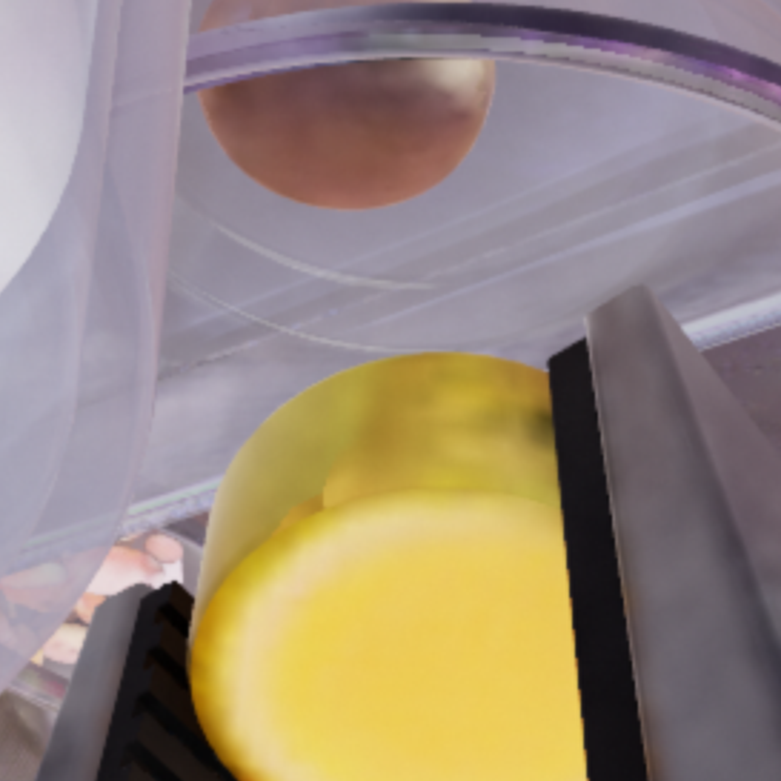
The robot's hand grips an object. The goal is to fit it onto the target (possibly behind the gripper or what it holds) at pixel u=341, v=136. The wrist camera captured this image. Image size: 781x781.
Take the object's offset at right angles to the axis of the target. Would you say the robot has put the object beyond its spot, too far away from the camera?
Yes
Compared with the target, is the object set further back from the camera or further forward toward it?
Further back
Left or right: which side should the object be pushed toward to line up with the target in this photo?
left
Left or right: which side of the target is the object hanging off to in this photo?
right
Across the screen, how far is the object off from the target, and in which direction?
6.3 mm to the right
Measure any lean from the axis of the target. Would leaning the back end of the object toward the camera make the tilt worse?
Yes
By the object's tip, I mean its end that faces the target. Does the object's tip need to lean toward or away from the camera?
It needs to lean toward the camera.
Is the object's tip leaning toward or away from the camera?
It's leaning away from the camera.
